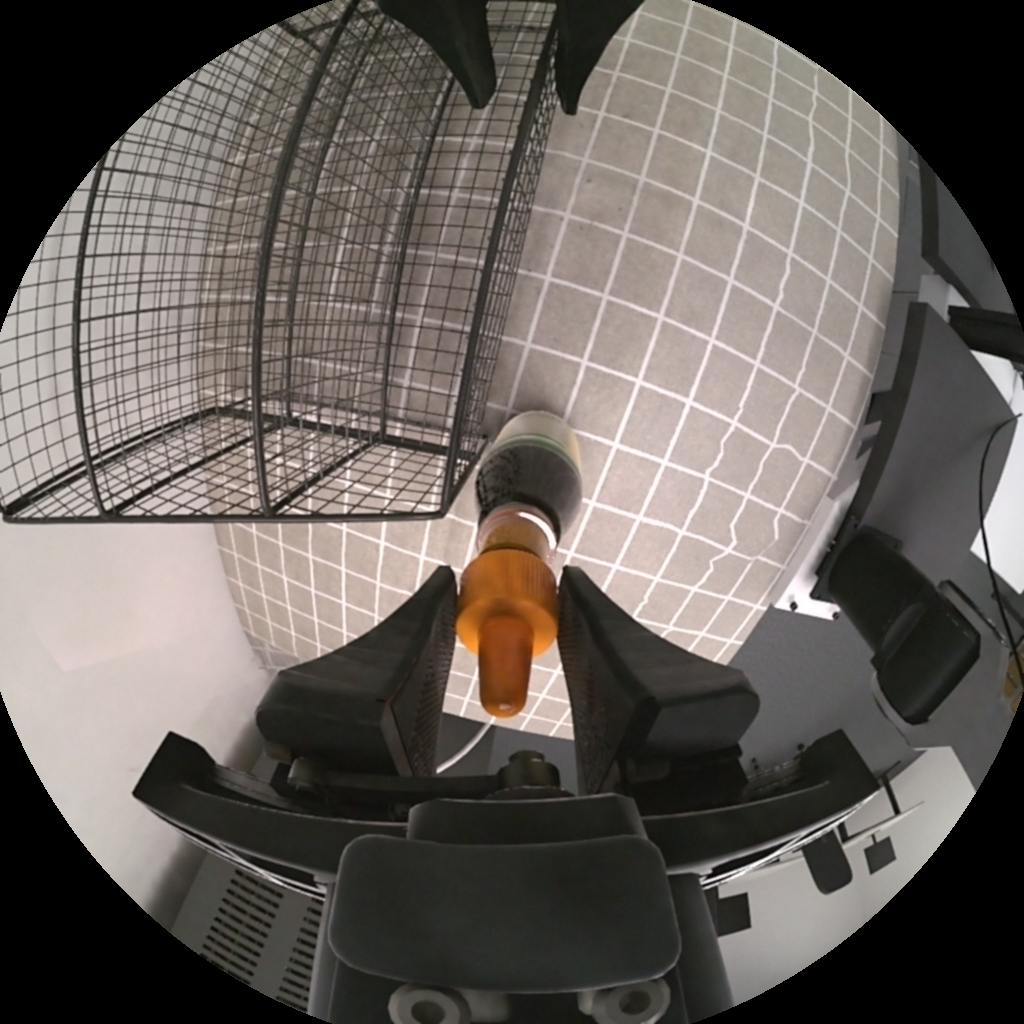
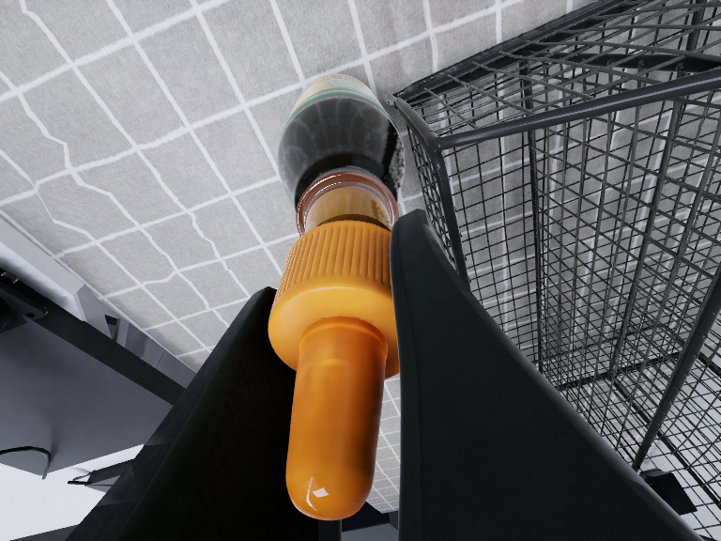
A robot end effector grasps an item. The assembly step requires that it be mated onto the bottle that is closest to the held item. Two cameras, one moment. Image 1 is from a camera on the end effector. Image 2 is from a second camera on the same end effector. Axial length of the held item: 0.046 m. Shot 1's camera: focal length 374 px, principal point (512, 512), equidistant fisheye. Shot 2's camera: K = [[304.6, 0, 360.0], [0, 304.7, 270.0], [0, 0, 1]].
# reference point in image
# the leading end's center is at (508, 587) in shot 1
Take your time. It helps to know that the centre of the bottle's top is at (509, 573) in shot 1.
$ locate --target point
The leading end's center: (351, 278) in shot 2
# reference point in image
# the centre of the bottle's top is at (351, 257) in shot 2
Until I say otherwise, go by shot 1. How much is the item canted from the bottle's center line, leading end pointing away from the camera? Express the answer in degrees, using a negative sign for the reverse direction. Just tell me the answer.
-3.0
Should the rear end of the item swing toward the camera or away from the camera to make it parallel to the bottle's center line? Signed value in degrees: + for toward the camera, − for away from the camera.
3.0
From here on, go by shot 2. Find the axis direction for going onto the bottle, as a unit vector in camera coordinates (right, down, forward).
[-0.08, -0.61, 0.79]
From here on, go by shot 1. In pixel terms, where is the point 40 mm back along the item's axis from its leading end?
(502, 693)
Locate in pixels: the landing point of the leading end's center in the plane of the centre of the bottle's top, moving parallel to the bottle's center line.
(511, 573)
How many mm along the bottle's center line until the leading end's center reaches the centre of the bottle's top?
8.2 mm
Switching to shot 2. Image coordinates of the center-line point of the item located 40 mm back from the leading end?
(332, 461)
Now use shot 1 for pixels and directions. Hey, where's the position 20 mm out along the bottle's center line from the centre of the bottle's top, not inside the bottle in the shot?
(501, 612)
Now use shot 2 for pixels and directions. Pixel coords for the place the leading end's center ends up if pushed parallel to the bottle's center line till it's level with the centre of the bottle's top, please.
(349, 258)
